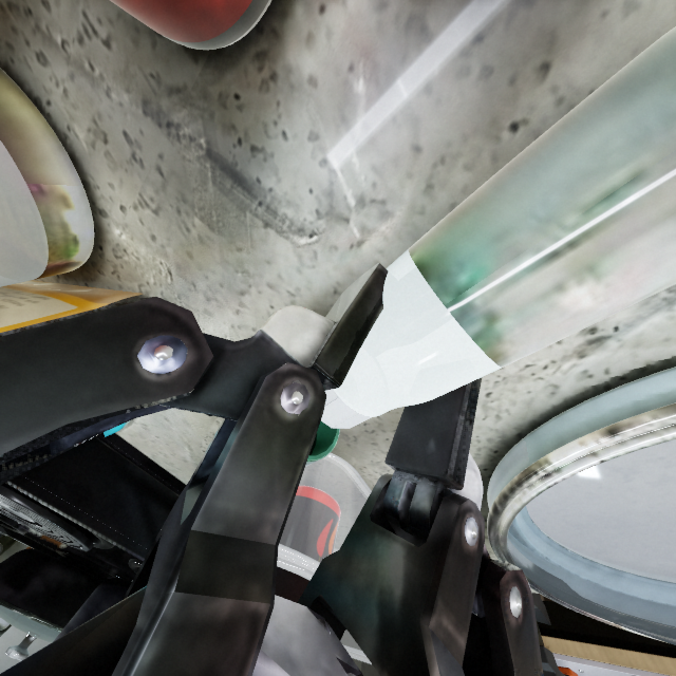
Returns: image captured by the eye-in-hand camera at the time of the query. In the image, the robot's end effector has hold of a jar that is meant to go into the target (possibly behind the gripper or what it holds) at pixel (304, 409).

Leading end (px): [331, 385]
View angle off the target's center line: 43.8°
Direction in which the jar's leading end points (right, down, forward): [-0.66, 0.55, 0.52]
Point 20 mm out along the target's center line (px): [334, 388]
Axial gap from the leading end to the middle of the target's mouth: 16.9 mm
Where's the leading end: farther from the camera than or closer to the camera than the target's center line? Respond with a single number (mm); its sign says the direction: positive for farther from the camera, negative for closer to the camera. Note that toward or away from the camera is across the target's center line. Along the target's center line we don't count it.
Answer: 3.7
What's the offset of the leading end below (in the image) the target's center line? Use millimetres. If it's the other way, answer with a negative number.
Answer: -1.9
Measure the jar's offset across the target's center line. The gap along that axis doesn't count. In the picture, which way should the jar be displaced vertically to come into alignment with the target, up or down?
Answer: Down
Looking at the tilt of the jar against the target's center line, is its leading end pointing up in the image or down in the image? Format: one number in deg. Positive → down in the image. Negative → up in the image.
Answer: -1.2
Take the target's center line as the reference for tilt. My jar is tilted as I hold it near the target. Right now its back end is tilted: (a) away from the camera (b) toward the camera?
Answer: b
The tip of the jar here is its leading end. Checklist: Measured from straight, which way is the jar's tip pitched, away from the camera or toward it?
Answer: The tip is pitched 2.0° away from the camera.
